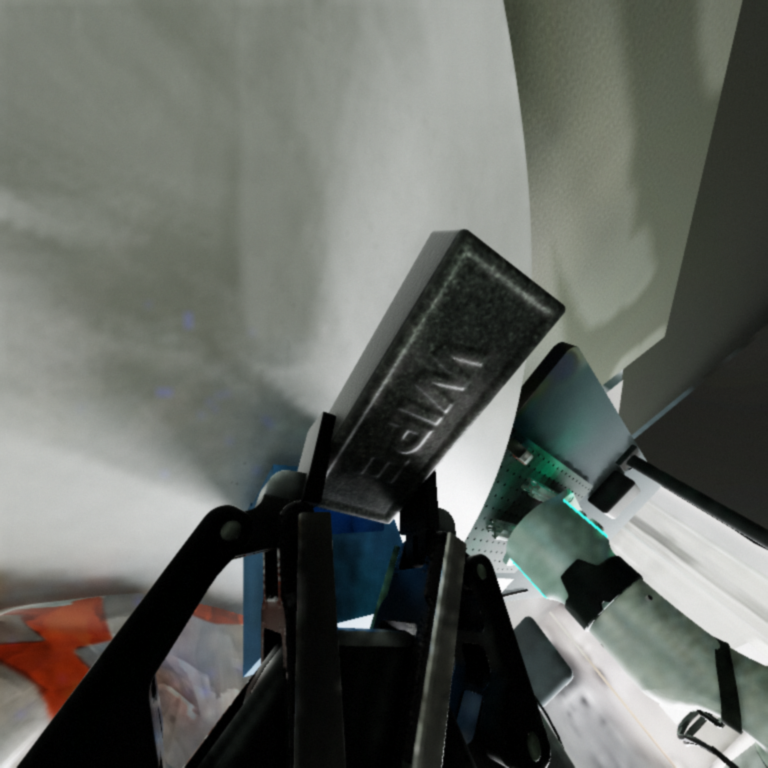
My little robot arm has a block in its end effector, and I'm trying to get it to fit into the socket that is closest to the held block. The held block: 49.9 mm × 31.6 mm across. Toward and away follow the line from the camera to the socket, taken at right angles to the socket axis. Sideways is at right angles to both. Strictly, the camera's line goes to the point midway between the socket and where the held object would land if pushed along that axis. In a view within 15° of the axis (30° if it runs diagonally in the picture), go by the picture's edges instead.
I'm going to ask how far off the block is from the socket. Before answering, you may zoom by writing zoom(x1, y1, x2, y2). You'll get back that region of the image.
zoom(160, 280, 590, 710)
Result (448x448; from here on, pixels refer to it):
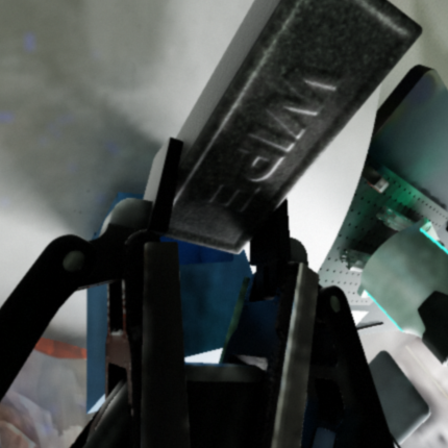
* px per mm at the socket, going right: 1.8
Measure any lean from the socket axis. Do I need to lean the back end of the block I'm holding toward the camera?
Yes.
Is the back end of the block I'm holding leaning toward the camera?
No.
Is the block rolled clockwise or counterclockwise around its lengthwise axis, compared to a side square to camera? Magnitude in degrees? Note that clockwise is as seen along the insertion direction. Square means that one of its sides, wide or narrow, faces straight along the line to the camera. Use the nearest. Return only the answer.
28° counterclockwise
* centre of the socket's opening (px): x=189, y=234
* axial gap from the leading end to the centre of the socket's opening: 22.2 mm
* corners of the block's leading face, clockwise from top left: x=149, y=182, x=230, y=207, x=239, y=256, x=141, y=233
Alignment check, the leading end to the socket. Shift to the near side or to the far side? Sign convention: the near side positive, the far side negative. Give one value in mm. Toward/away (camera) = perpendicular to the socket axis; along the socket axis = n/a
-11.1
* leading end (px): x=192, y=218
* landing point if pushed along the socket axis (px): x=174, y=243
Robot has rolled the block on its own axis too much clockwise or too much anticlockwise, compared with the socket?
clockwise
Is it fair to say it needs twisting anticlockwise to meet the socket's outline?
Yes
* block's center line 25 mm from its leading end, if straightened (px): x=216, y=186
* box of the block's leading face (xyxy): [141, 182, 239, 256]
